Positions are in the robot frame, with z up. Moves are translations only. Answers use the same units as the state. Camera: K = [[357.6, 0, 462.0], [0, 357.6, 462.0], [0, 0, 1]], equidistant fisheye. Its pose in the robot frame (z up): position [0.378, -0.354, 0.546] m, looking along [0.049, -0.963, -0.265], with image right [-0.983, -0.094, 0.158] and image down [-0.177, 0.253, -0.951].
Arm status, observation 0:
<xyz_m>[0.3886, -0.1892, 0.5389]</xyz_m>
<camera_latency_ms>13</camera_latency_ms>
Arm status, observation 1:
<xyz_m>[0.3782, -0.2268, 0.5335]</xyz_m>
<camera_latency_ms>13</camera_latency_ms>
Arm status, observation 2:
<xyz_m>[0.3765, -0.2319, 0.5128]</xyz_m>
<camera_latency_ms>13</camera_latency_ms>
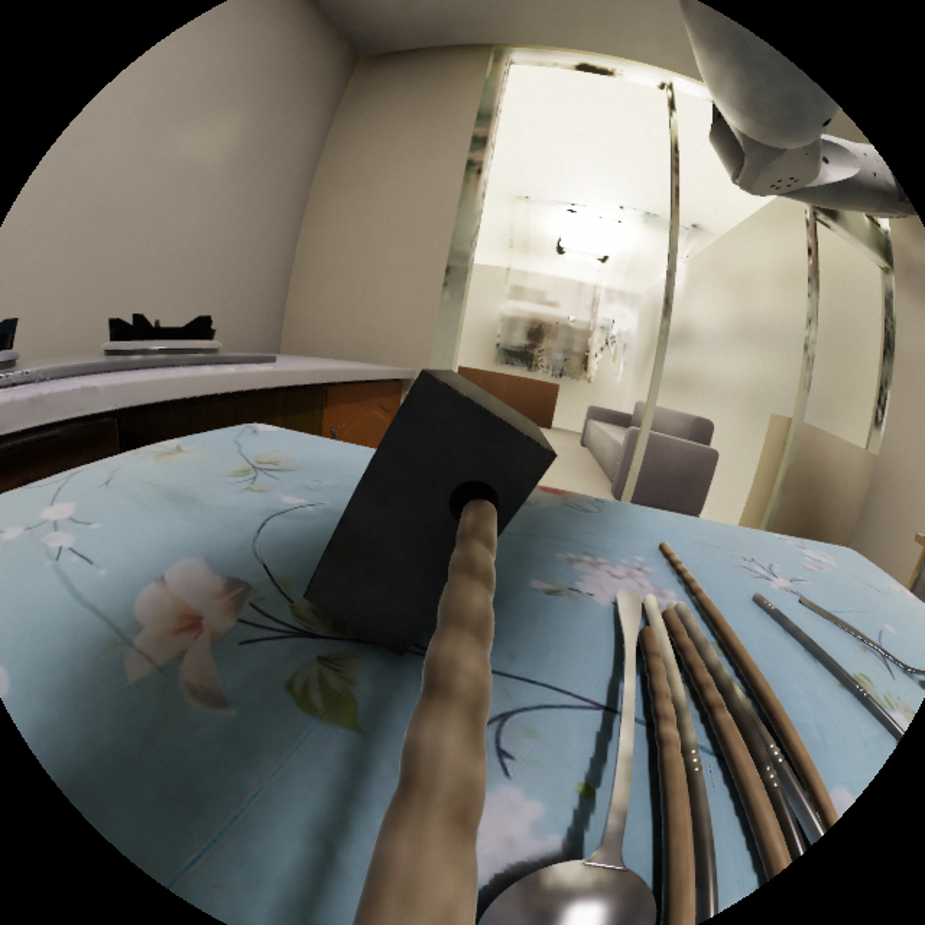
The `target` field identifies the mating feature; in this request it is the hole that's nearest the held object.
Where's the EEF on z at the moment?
0.5128
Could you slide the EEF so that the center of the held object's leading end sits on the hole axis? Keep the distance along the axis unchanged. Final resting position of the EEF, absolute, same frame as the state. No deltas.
[0.3781, -0.2319, 0.5100]
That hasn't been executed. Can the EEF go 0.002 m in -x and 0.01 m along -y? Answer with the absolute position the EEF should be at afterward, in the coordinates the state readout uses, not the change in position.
[0.3745, -0.2419, 0.5128]
